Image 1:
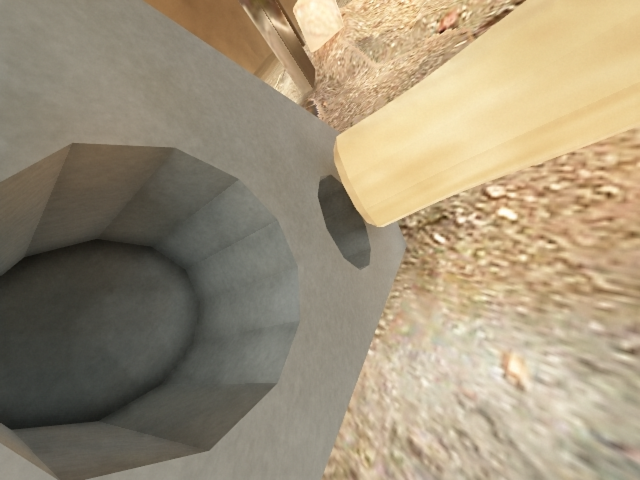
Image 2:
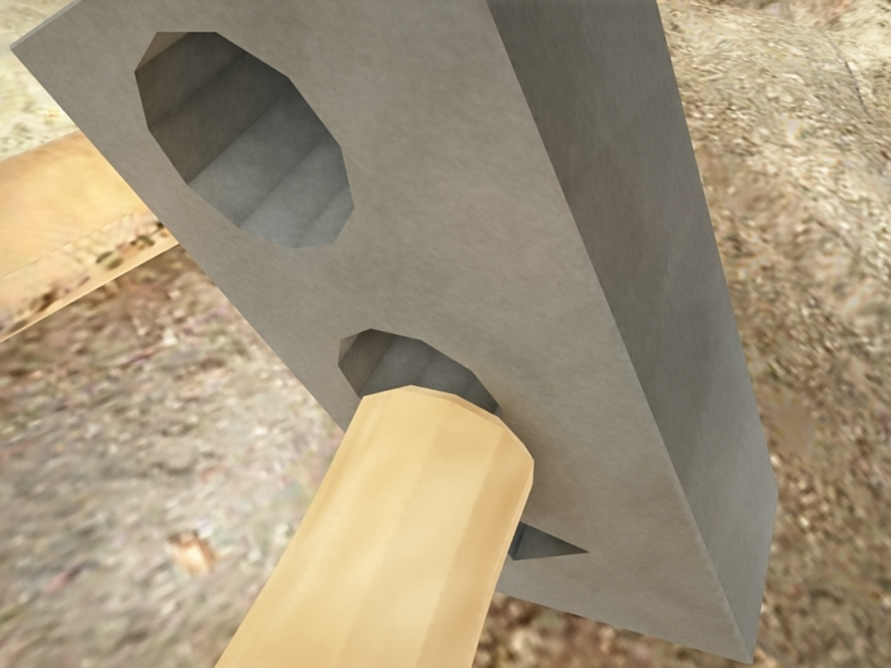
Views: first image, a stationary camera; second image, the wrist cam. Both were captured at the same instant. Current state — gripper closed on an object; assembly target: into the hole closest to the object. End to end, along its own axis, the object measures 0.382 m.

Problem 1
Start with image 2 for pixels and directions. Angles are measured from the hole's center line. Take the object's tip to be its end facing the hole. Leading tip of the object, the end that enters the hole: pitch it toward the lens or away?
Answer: Away
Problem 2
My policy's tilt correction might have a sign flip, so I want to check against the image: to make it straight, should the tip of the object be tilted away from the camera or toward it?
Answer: The tip should be tilted away from the camera.
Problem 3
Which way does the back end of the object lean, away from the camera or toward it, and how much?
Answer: Away from the camera, 2 degrees.
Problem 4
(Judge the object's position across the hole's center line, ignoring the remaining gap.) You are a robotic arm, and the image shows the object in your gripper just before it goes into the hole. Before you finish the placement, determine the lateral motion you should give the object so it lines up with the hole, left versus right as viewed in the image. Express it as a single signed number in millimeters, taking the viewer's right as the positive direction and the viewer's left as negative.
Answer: -8.4 mm
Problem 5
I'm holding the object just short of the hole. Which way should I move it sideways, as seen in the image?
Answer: Left.
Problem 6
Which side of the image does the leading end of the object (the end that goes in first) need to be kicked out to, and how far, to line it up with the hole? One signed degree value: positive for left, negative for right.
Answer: -4°
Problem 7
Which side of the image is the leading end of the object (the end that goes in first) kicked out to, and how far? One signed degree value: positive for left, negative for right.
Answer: 4°
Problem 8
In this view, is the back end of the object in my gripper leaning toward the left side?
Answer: No
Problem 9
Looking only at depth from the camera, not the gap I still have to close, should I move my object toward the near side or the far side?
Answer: Toward the far side.
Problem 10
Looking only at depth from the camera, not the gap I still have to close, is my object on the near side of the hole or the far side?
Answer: It's on the near side.
